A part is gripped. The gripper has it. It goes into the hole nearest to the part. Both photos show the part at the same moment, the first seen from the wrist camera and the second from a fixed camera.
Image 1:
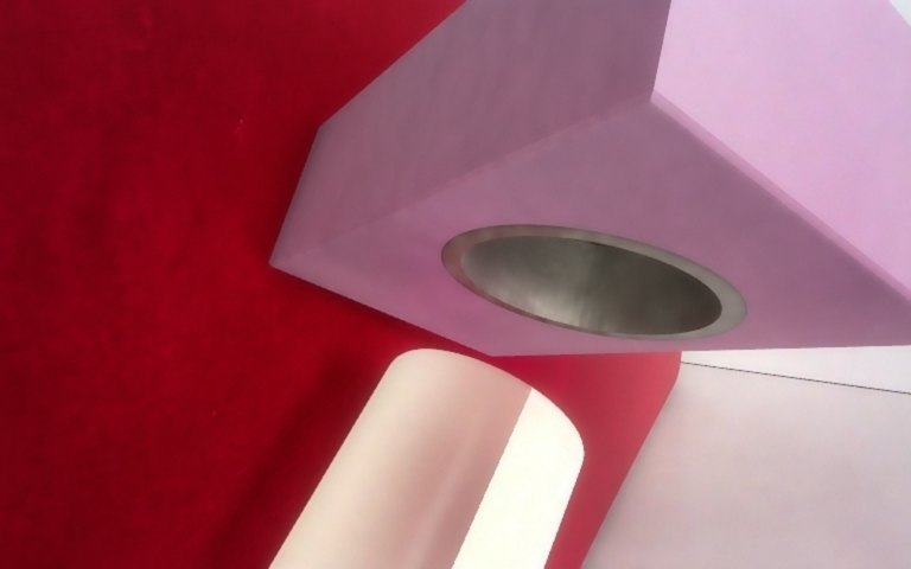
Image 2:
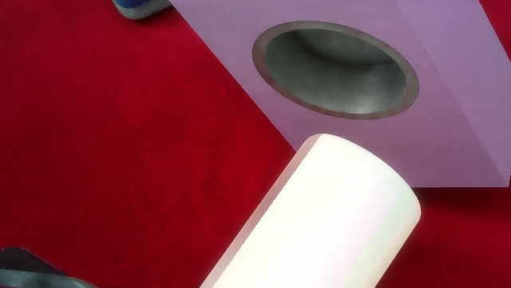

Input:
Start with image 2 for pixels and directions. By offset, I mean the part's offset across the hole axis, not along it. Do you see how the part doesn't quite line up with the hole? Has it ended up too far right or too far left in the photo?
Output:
It's ended up too far right.

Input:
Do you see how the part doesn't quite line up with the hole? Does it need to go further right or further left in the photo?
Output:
It needs to go further left.

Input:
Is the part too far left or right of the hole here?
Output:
right

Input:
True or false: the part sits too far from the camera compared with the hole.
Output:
True

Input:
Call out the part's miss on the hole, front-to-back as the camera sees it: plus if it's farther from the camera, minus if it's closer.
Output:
+23 mm

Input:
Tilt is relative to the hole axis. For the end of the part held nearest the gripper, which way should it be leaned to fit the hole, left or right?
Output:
right

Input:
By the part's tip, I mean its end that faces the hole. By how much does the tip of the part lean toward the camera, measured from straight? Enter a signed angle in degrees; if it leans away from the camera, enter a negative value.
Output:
4°
